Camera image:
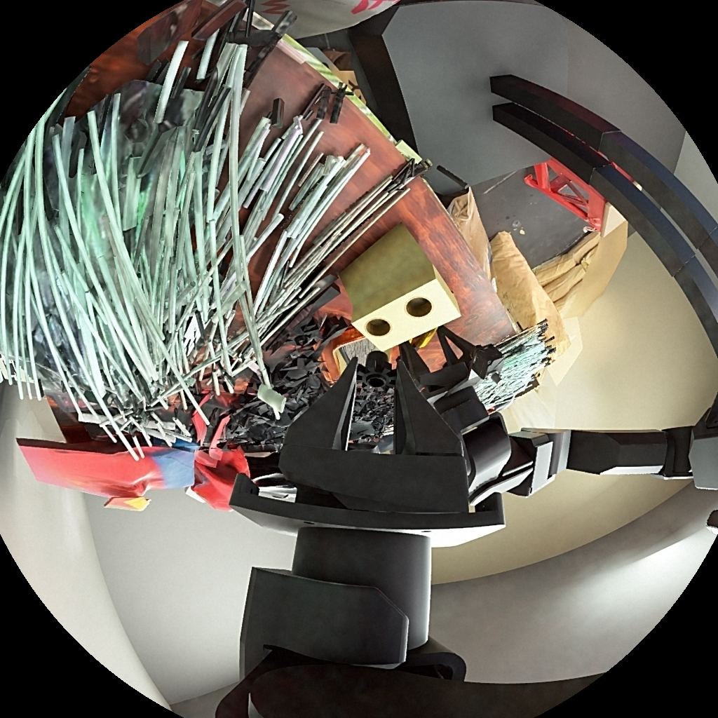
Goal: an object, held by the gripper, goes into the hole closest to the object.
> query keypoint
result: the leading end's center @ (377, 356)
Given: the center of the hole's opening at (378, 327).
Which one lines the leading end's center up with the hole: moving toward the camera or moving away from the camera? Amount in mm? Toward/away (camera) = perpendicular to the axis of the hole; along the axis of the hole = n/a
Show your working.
Leading end at (377, 356), hole at (378, 327)
Gap along the axis ≈ 34.3 mm
Pushed straight in, it lands at (378, 319)
Its miss has a component of 8.4 px toward the camera
Scale that way ≈ 0.99 px/mm
Offset = 8.4 / 0.99 = 8.5 mm
Final answer: away, 8.5 mm

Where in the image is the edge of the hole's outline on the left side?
(365, 327)

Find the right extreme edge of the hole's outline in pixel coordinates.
(390, 328)

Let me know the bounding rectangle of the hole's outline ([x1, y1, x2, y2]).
[366, 318, 390, 336]

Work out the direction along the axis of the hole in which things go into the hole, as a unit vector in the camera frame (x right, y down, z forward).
[0.07, -0.78, 0.62]

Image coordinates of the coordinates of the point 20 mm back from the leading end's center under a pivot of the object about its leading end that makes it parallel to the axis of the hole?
(376, 382)
